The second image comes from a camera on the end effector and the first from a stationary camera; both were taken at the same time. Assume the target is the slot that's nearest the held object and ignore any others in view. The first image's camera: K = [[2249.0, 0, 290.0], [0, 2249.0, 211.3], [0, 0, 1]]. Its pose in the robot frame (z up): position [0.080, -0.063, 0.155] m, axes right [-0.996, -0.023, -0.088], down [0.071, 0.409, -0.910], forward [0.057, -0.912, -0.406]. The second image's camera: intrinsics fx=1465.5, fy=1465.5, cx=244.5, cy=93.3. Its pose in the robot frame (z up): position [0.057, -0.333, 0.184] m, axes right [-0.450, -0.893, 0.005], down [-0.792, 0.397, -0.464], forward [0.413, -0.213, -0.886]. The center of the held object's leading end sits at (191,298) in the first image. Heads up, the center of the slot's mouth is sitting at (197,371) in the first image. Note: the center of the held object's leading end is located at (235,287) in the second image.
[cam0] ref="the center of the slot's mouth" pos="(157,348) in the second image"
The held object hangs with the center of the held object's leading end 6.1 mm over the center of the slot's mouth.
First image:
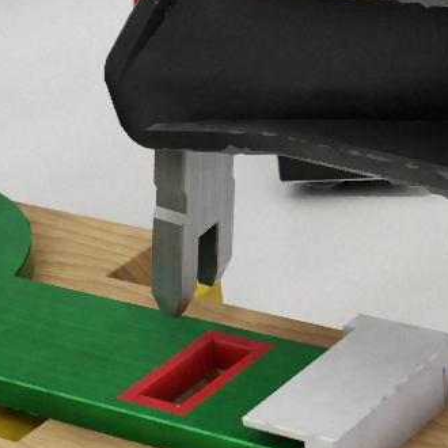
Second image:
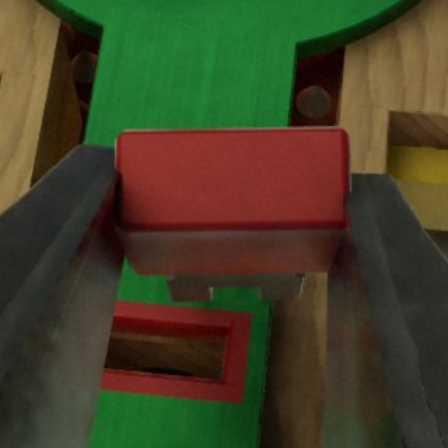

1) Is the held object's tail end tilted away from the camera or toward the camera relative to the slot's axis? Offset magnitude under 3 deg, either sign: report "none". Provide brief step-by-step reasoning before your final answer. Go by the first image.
Leading end at (191,298)
20 mm back along its center line: (195,178)
If it were straight, that would be at (176,174)
The difference has a component of 4.8 px toward the camera
At about 2.68 px/mm, that's 4.8 / 2.68 = 1.8 mm
Its tail end leans asin(1.8 / 20) = 5° that way, so its leading end points away from the camera
Answer: Toward

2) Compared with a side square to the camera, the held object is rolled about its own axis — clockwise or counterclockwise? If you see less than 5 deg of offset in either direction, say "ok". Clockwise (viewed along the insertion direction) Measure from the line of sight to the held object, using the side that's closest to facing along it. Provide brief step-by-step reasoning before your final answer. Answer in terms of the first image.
Across its leading end, its midline runs from (181,295) to (201,301)
Square to the camera, that would run from (180,297) to (203,298)
So it's rolled about 28° clockwise
Answer: Clockwise

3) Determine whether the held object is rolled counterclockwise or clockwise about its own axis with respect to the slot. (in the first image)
Counterclockwise

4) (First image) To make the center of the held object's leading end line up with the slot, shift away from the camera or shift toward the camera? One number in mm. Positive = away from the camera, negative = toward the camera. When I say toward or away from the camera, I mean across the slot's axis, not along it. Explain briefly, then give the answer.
The first image: leading end at (191,298), slot at (197,371)
The second image: leading end at (235,287), slot at (157,348)
Let g be the gap along the axis, d the offset away from the first image's camera, and s the offset to the right in the first image
s ≈ 0.4 mm
In the first image it looks 10.8 mm out along the axis: 0.89 g + 0.46 d = 10.8
In the second image it looks 10.9 mm across the axis (right is positive): 0.92 d + 0.4 s = 10.9
Solving: g = 6.1 mm, d = 11.7 mm
Answer: -11.7

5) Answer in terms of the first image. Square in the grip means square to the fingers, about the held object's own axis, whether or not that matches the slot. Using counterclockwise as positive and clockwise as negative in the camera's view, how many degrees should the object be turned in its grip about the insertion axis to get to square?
-7°

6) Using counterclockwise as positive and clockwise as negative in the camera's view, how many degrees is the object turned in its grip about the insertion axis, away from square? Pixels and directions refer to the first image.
+7°

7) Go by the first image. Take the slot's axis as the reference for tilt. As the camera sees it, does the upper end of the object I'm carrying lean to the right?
Yes
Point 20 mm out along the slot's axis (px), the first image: (182,246)
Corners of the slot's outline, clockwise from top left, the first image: (142,393), (214,341), (250,349), (179,402)
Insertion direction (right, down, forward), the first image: [0.09, 0.91, 0.41]
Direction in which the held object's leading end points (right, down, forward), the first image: [-0.05, 0.88, 0.48]
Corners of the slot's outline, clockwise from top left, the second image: (93,317), (228,331), (222,380), (85,366)
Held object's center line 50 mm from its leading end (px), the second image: (232,182)
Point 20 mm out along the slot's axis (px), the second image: (149,295)
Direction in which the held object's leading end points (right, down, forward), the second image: [0.00, 0.32, 0.95]
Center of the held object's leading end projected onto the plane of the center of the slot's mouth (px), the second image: (235,303)
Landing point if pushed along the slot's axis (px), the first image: (195,334)

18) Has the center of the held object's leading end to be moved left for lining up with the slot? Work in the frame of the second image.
Yes
